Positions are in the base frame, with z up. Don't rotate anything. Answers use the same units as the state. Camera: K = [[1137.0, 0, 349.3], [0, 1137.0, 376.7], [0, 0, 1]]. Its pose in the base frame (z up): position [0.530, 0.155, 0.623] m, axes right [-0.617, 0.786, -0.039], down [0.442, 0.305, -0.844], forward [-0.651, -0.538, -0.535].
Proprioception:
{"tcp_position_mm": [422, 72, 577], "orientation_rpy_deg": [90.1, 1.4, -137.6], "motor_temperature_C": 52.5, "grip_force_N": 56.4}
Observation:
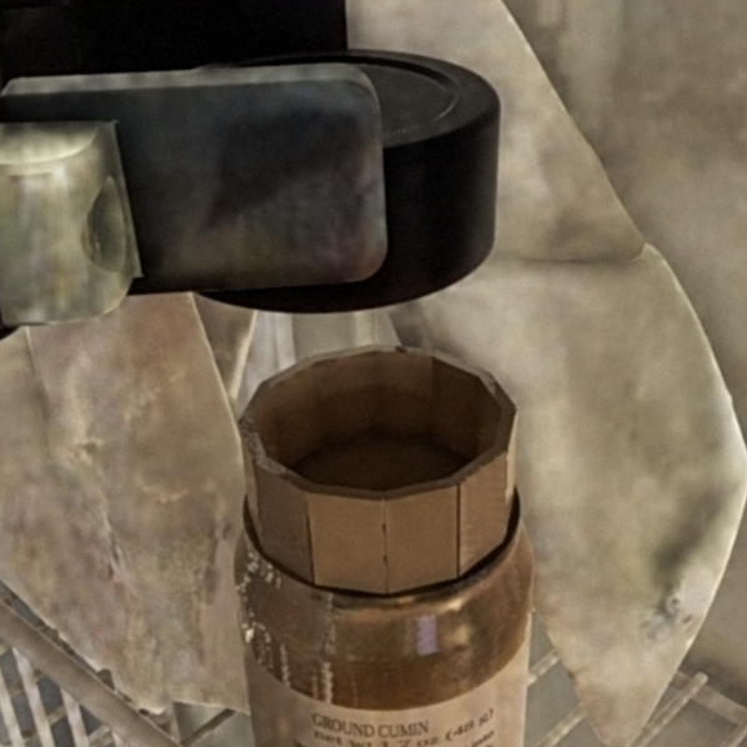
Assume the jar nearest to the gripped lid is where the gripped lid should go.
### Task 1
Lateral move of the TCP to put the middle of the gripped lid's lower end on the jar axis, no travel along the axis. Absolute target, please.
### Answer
[420, 79, 577]

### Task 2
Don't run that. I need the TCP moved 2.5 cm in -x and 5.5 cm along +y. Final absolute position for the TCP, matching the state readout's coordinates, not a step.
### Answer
[397, 127, 577]
